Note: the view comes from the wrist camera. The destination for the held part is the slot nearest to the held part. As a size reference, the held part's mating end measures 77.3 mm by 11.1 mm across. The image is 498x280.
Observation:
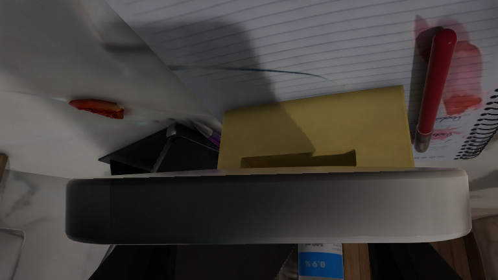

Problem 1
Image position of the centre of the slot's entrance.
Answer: (294, 161)

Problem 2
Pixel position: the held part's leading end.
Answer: (271, 176)

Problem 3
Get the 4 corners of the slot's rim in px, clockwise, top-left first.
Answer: (241, 157), (355, 148), (356, 166), (239, 173)

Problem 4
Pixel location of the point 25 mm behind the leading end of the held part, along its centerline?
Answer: (270, 178)

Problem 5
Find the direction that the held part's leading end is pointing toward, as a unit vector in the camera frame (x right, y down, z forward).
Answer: [0.09, 0.08, 0.99]

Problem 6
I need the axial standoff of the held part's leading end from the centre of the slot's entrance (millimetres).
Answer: 11 mm

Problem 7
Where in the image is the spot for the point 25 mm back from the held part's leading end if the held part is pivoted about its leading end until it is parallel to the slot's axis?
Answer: (257, 162)

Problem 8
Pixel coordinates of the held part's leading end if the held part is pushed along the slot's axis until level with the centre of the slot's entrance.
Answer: (276, 181)

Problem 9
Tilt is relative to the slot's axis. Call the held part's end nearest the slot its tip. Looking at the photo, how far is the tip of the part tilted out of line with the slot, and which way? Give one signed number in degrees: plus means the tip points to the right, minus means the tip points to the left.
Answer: -15°

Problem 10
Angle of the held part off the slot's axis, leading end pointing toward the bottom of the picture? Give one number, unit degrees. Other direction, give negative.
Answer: -21

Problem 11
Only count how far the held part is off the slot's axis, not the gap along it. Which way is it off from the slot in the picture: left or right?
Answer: Left

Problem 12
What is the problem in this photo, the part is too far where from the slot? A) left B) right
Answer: A

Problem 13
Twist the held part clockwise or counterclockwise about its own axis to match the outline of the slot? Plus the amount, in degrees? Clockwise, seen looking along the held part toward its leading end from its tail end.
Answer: Clockwise, 1°

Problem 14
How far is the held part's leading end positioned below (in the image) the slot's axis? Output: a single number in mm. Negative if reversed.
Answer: 12
